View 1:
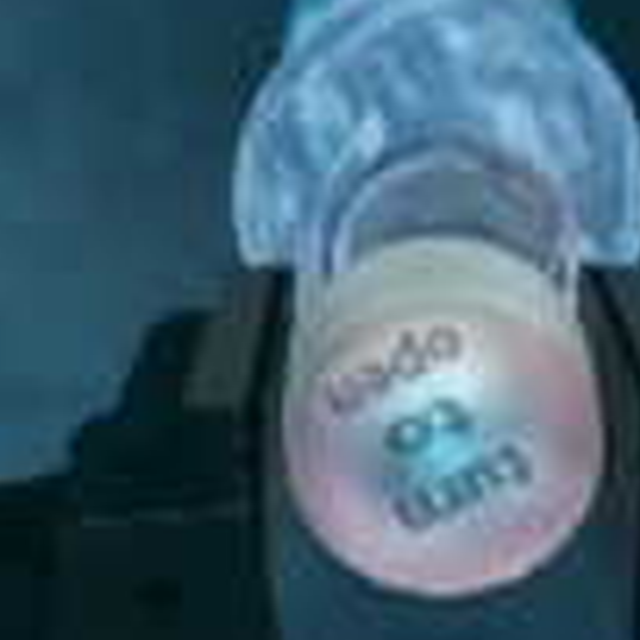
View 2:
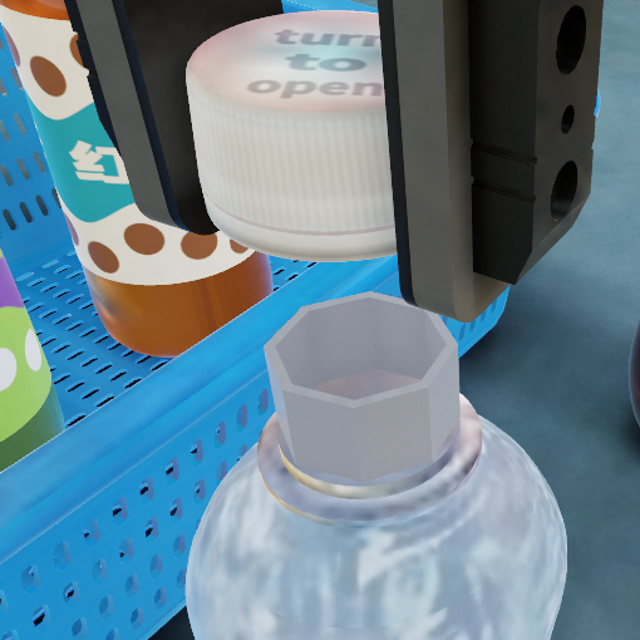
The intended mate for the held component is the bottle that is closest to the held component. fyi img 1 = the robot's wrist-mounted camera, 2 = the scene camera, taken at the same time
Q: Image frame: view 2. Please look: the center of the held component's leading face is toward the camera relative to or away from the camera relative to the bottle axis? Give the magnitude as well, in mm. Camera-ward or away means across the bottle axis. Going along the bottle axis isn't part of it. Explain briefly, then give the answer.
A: View 2: leading end at (348, 191), bottle at (362, 345)
View 1: leading end at (437, 380), bottle at (450, 306)
Let g be the gap along the axis, d the offset away from view 2's camera, and s the offset to the right in view 2
s ≈ 0.4 mm
In view 2 it looks 18.3 mm out along the axis: 0.79 g + 0.61 d = 18.3
In view 1 it looks -1.9 mm across the axis (right is positive): 0.57 d - 0.82 s = -1.9
Solving: g = 25.3 mm, d = -2.8 mm
Answer: 2.8 mm toward
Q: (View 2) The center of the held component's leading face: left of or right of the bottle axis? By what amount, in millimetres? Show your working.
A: Leading end at (348, 191), bottle at (362, 345)
Gap along the axis ≈ 25.2 mm
Pushed straight on, it lands at (366, 357)
Its miss has a component of 2.9 px right
Scale that way ≈ 7.65 px/mm
Offset = 2.9 / 7.65 = 0.4 mm
Answer: 0.4 mm right
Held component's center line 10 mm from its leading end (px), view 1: (441, 422)
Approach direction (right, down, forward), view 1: [0.02, -0.25, 0.97]
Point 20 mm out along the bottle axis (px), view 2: (348, 218)
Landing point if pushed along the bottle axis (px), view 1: (433, 291)
